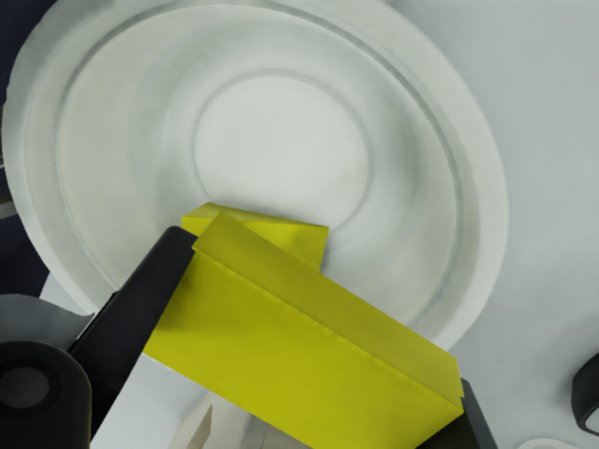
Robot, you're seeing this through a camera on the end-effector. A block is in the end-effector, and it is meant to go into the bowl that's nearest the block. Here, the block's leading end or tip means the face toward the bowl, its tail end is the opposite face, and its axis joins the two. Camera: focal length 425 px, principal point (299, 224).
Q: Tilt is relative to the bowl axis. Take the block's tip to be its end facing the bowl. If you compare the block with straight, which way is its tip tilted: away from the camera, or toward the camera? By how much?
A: Away from the camera, 5 degrees
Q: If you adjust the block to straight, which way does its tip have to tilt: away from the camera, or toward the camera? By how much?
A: Toward the camera, 5 degrees
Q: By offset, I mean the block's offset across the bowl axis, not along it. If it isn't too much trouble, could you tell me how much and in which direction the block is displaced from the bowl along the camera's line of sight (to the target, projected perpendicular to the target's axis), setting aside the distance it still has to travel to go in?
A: 14.5 mm toward the camera
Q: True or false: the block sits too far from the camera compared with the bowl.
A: False
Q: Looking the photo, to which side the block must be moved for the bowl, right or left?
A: Left
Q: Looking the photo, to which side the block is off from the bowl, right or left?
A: Right
